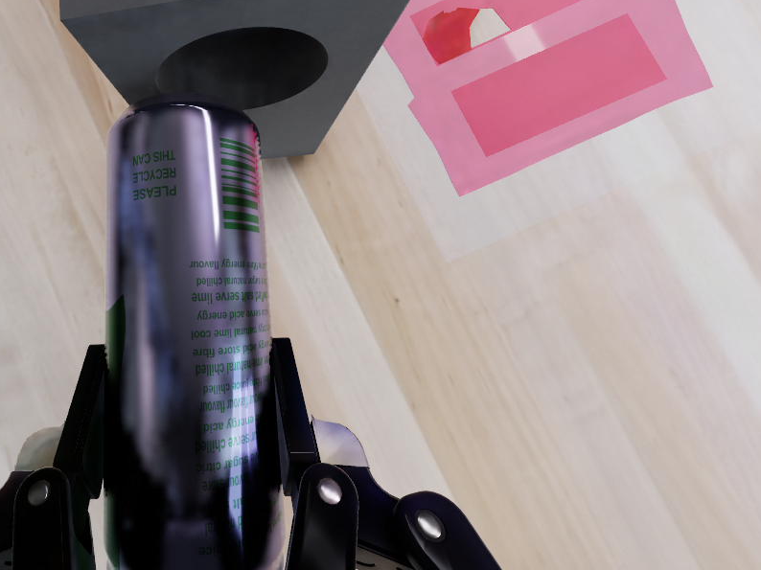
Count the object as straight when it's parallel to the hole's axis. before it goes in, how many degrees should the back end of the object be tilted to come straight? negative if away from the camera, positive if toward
-6°

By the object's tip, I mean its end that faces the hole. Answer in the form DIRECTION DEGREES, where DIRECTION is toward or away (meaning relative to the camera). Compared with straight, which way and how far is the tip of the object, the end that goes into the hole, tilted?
away 6

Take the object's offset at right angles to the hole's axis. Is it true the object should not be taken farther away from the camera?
Yes

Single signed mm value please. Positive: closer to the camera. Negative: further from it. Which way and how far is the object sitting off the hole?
-8.4

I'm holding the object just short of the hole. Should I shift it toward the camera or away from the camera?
I should shift it toward the camera.

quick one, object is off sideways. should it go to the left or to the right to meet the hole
to the right

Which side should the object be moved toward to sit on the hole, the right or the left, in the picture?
right
